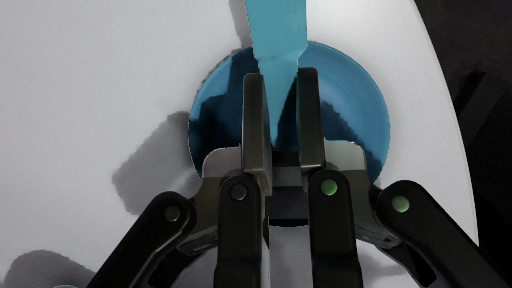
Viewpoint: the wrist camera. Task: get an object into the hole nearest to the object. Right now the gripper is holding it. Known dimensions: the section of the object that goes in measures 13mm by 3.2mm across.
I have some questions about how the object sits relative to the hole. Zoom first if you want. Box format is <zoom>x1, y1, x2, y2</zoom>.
<zoom>230, 70, 370, 210</zoom>
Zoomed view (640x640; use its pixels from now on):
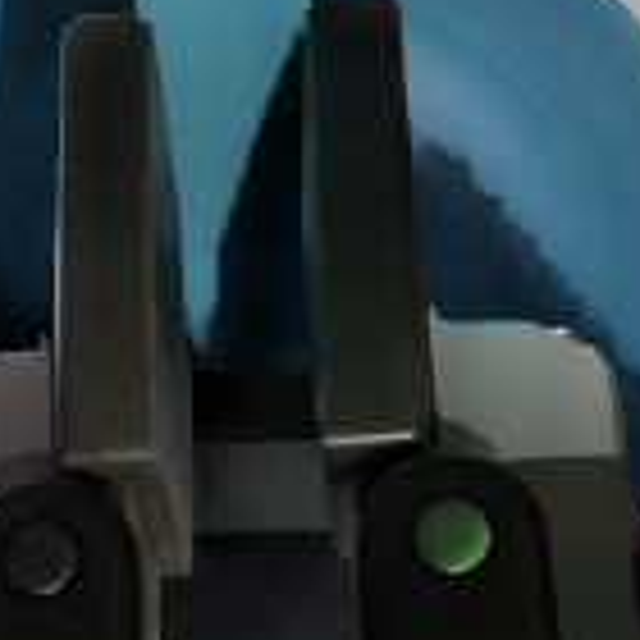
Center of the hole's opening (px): (267, 404)
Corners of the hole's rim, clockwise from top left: (173, 370), (363, 363), (365, 438), (170, 445)
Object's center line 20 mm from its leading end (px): (251, 235)
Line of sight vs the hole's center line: 36°
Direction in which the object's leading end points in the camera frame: [0.13, 0.55, 0.82]
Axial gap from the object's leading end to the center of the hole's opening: 10.7 mm
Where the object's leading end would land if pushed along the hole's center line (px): (276, 429)
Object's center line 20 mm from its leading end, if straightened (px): (249, 223)

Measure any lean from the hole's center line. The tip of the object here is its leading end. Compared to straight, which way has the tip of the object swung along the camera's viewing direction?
Away from the camera

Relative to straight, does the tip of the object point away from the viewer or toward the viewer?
away

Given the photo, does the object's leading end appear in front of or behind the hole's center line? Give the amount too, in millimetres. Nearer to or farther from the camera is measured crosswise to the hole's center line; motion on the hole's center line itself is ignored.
3.2 mm in front

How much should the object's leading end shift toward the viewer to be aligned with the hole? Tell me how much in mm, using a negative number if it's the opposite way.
-3.2

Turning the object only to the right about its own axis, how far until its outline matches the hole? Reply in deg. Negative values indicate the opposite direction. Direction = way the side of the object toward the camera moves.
1

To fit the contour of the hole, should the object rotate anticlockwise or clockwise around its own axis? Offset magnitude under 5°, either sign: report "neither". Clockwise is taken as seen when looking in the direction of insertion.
neither

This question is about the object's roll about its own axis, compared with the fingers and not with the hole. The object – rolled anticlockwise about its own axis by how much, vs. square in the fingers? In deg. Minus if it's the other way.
-3
